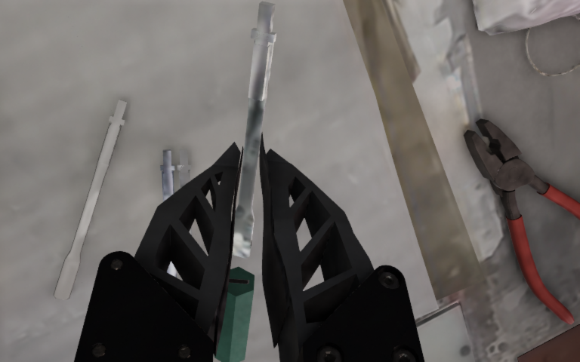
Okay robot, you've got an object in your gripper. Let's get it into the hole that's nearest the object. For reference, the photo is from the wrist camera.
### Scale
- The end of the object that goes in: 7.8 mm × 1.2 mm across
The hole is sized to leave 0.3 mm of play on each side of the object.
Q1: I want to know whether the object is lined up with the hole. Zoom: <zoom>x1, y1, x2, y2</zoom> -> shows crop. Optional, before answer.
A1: <zoom>130, 200, 270, 340</zoom>
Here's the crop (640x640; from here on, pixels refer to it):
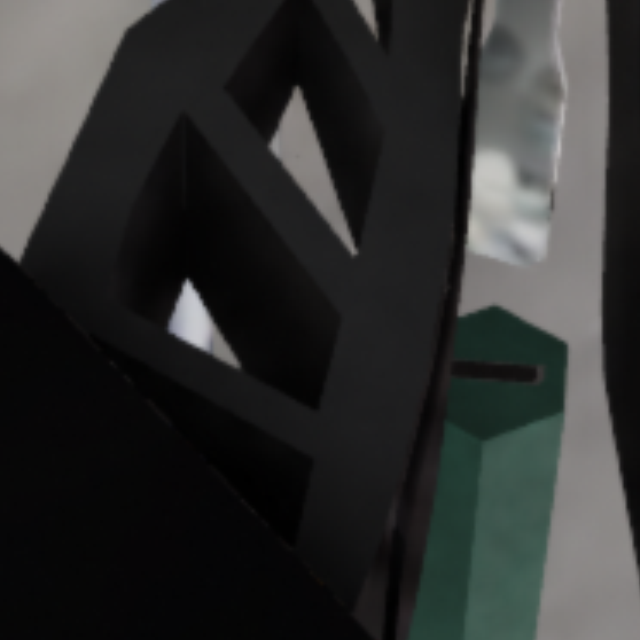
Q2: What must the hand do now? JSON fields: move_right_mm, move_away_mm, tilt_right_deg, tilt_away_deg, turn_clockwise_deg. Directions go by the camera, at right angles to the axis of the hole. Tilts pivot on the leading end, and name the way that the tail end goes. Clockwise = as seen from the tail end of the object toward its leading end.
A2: {"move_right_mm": 0.2, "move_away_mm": 4.0, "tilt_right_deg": -1, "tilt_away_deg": -4, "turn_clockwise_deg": -17}
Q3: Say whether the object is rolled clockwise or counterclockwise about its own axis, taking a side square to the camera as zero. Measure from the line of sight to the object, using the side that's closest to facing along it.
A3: Clockwise
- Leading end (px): [498, 257]
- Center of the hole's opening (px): [489, 371]
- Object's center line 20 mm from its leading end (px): [520, 69]
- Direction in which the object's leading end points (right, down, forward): [-0.14, 0.82, 0.56]
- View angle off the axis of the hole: 40 degrees
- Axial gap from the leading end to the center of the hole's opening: 19.2 mm
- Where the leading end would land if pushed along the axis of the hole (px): [484, 406]
